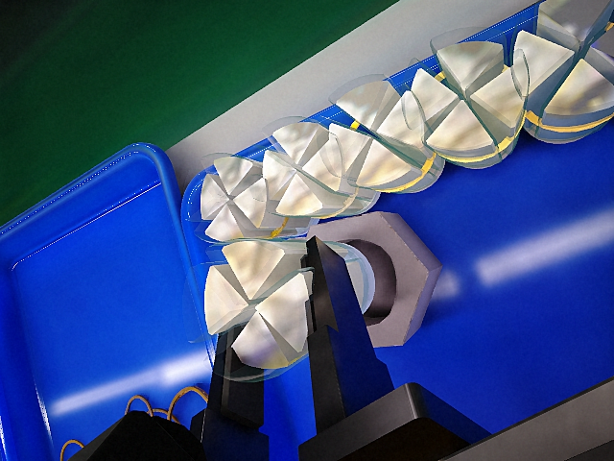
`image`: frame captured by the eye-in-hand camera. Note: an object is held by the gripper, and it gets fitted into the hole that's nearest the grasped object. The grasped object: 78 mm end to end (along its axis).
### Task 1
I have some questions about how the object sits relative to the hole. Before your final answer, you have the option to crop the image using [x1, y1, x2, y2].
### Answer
[220, 180, 460, 420]
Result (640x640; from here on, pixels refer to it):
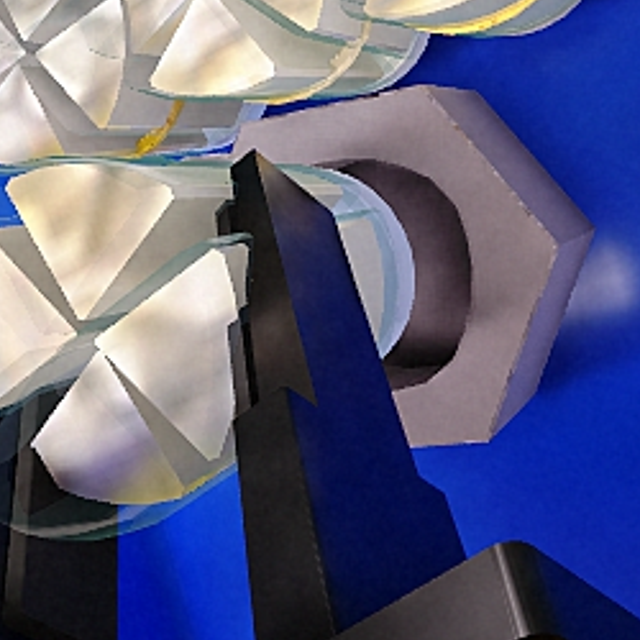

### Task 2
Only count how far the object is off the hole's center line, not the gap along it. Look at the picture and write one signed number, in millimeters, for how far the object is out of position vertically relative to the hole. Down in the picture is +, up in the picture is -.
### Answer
-2.4 mm

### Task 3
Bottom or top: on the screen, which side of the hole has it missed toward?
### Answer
top

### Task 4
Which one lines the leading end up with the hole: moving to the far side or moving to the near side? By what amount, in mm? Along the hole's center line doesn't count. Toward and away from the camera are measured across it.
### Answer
near side, 2.1 mm

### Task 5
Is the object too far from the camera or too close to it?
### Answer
Too far from the camera, by 2.1 mm.

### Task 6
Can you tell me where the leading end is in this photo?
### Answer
(313, 273)

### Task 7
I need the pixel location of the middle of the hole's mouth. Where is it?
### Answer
(357, 274)

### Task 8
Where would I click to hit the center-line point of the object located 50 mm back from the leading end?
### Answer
(168, 314)

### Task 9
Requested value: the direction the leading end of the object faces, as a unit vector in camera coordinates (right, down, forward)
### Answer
[0.44, 0.00, 0.90]

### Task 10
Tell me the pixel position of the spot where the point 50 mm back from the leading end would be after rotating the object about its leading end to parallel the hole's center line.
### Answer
(168, 317)

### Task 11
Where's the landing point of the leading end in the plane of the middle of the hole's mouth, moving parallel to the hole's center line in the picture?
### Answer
(342, 265)
